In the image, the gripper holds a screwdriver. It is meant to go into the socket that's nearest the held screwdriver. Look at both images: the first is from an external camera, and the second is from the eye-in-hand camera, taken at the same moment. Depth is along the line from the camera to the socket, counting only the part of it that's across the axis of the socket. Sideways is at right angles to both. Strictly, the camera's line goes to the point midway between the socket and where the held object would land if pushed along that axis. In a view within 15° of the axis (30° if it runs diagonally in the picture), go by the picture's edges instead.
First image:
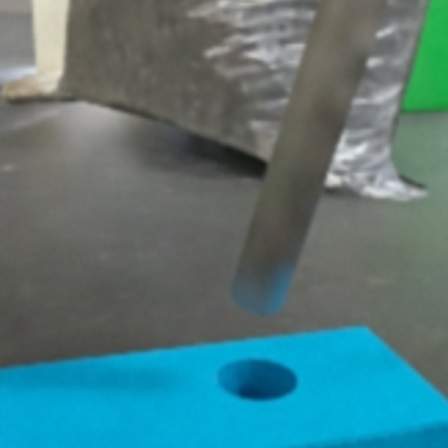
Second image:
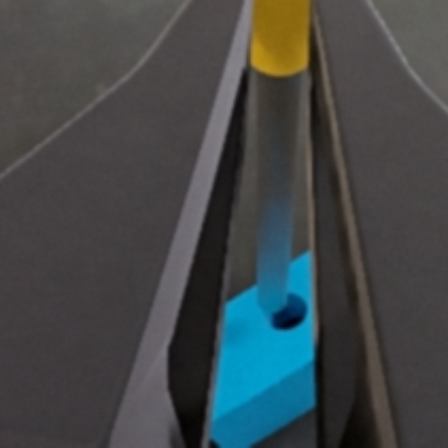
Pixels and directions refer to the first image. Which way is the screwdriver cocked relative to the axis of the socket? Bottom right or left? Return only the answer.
left

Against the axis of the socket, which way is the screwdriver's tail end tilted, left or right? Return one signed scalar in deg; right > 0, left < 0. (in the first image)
13

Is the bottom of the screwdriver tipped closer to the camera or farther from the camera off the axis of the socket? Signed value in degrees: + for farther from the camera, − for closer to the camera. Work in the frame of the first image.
4

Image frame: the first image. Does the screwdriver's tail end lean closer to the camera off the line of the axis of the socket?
yes

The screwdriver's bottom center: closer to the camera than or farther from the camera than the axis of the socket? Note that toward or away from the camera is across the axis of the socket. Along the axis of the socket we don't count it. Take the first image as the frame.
closer
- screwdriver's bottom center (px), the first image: (254, 302)
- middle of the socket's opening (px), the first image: (256, 378)
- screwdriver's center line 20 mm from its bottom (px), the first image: (305, 146)
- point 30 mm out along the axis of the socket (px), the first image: (269, 148)
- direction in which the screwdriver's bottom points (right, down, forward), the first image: [-0.26, 0.86, 0.43]
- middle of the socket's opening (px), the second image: (285, 311)
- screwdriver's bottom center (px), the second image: (272, 301)
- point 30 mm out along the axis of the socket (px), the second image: (253, 259)
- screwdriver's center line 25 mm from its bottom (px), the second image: (273, 256)
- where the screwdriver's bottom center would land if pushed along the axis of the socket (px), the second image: (283, 320)
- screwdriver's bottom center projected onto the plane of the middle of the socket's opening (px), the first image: (250, 387)

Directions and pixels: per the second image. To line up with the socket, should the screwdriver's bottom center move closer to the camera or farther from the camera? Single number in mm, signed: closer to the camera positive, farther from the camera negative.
-2.0
